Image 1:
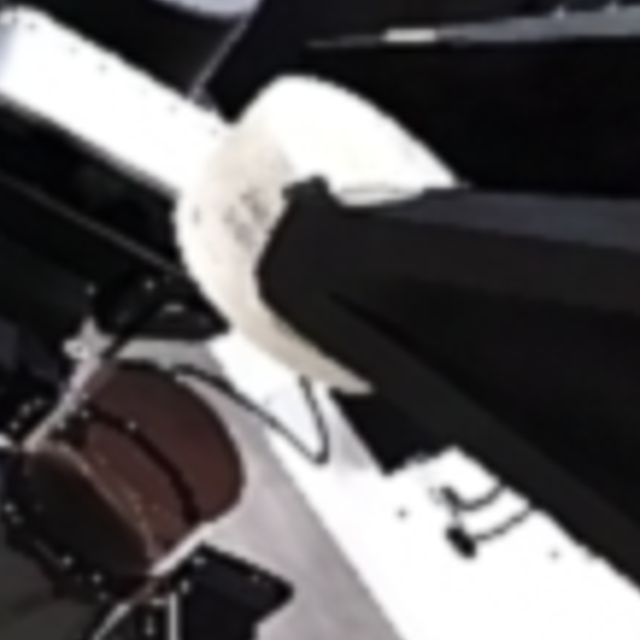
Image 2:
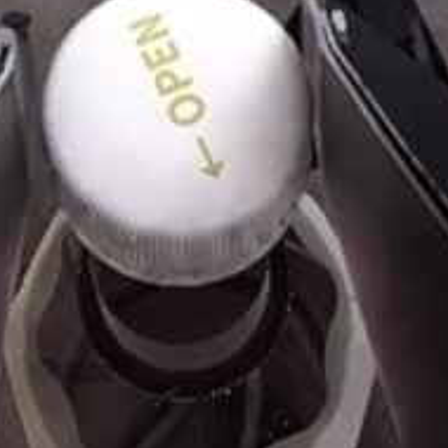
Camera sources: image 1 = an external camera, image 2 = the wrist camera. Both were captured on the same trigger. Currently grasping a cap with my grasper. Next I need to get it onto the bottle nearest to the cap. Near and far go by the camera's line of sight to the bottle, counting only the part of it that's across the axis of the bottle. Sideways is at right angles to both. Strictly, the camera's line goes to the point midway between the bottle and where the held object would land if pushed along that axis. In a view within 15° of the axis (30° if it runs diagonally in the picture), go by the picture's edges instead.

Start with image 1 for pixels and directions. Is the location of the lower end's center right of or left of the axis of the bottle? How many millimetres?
Left, 2.3 mm

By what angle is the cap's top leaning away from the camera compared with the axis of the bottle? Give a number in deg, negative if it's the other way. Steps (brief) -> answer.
If it were straight, the cap would be seen about 63° from end-on
It's seen about 64° from end-on
Its top leans 64 - 63 = 1° away from the camera, so its lower end points towards the camera
Answer: +1
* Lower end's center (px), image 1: (288, 283)
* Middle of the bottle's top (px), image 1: (166, 436)
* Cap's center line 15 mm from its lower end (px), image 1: (386, 179)
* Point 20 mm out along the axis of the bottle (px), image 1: (271, 331)
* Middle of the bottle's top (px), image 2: (179, 244)
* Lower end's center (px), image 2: (180, 153)
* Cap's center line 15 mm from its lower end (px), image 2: (175, 95)
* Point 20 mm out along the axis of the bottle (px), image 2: (171, 187)
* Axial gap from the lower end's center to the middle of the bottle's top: 25.0 mm
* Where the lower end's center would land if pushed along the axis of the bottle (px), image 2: (189, 228)
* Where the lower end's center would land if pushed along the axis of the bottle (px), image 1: (155, 420)

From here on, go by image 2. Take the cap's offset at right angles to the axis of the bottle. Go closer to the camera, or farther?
Closer.

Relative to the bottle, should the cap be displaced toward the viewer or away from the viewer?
Toward the viewer
